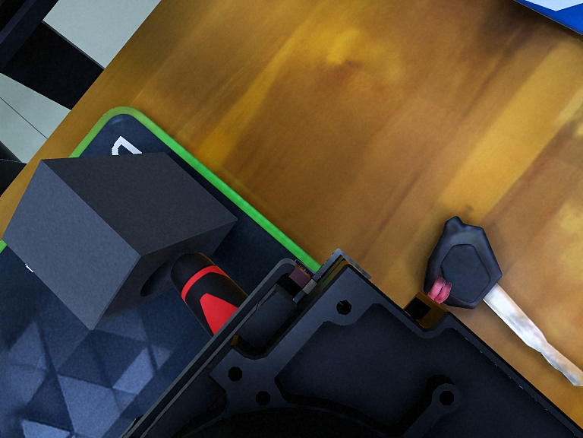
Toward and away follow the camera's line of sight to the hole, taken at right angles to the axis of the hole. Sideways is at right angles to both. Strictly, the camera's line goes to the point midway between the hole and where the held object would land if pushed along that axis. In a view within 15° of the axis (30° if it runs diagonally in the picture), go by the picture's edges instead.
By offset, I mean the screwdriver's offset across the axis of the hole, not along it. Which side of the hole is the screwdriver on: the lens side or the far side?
the lens side
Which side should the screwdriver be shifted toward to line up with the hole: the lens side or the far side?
the far side
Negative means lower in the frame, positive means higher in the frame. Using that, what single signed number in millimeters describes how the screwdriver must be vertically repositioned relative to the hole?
-8.9 mm
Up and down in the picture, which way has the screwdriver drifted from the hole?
Up
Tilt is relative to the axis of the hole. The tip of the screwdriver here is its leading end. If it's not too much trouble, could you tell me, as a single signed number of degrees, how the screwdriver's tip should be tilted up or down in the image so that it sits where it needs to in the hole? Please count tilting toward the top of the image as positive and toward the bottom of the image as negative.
-5°
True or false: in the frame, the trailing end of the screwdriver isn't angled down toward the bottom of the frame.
False
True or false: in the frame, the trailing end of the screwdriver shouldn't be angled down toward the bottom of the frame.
True
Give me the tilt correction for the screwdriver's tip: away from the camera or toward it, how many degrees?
Toward the camera, 13°
